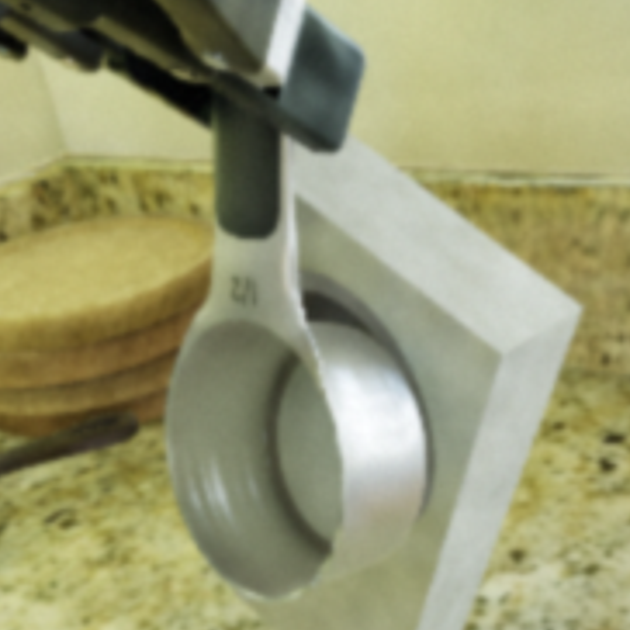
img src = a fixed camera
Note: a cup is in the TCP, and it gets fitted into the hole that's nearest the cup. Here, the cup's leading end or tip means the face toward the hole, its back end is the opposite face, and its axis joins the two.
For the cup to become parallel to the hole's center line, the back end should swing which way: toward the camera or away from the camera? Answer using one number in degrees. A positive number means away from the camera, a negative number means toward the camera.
10

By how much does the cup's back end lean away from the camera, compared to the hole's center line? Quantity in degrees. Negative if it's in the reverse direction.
-10

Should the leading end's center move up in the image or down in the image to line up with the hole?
Up

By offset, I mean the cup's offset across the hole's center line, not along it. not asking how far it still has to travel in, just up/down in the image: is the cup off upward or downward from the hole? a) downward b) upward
a

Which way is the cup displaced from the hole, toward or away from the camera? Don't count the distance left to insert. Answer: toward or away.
toward

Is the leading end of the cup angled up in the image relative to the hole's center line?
No

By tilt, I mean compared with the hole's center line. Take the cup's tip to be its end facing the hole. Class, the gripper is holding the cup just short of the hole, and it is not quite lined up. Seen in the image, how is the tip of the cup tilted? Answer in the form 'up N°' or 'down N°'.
down 15°
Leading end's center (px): [343, 450]
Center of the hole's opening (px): [334, 412]
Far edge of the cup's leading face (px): [275, 481]
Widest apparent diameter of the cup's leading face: 243 px
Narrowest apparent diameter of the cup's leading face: 158 px
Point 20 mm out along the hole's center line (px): [285, 439]
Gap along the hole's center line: 17 mm
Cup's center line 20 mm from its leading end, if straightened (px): [291, 480]
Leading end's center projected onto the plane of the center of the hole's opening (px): [383, 426]
